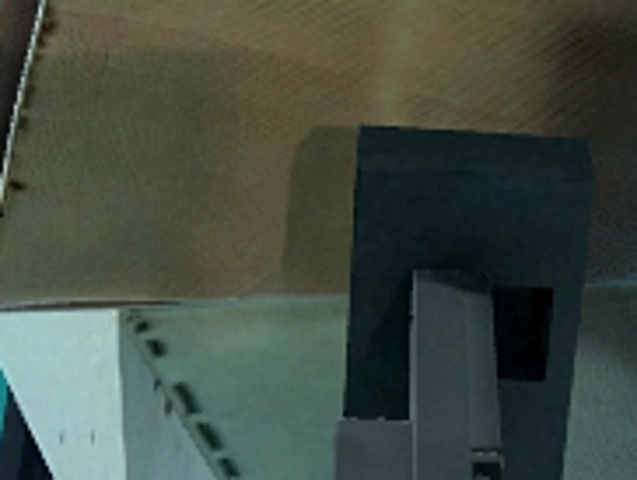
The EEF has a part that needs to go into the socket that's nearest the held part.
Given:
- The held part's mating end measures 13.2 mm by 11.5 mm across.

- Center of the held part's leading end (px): (449, 308)
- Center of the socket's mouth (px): (503, 333)
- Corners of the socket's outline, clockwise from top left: (460, 283), (554, 288), (545, 382), (453, 376)
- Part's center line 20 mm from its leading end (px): (451, 376)
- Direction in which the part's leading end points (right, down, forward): [-0.02, -0.52, 0.86]
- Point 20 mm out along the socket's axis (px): (507, 393)
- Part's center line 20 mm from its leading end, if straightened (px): (451, 368)
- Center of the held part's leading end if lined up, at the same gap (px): (504, 346)
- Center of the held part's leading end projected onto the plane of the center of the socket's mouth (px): (449, 294)

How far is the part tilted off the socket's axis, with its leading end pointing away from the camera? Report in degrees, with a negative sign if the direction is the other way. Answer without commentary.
-4

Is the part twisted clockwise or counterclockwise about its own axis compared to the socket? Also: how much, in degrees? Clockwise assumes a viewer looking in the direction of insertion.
1 degree counterclockwise

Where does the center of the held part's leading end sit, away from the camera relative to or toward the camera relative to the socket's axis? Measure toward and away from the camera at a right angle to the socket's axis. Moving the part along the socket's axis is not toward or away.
Toward

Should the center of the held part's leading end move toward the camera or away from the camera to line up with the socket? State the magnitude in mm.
7.0 mm away
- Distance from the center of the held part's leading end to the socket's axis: 10.7 mm
